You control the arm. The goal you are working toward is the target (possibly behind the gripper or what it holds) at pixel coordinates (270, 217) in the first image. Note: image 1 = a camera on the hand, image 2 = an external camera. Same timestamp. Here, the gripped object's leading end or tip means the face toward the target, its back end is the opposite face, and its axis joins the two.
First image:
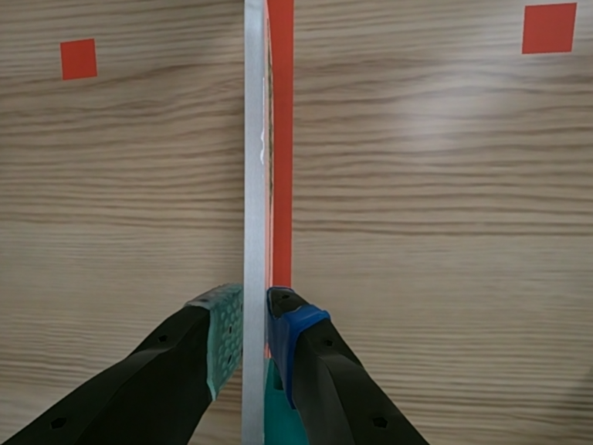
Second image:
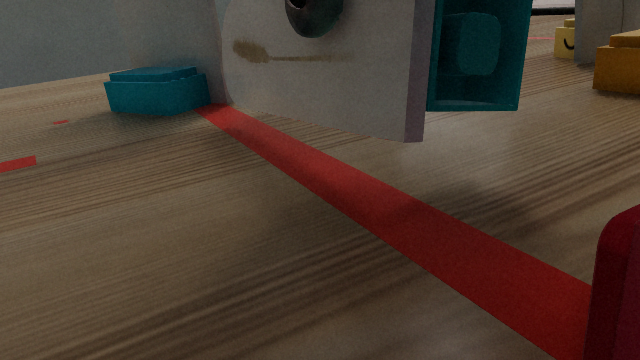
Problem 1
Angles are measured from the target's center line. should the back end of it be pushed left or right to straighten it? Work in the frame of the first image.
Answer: left
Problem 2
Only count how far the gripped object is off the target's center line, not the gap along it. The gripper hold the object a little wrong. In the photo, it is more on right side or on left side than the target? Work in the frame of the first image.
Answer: Right side
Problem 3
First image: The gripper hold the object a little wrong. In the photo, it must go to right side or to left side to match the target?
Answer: Left side
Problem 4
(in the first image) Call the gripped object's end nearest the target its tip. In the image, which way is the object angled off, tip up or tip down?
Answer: Tip down
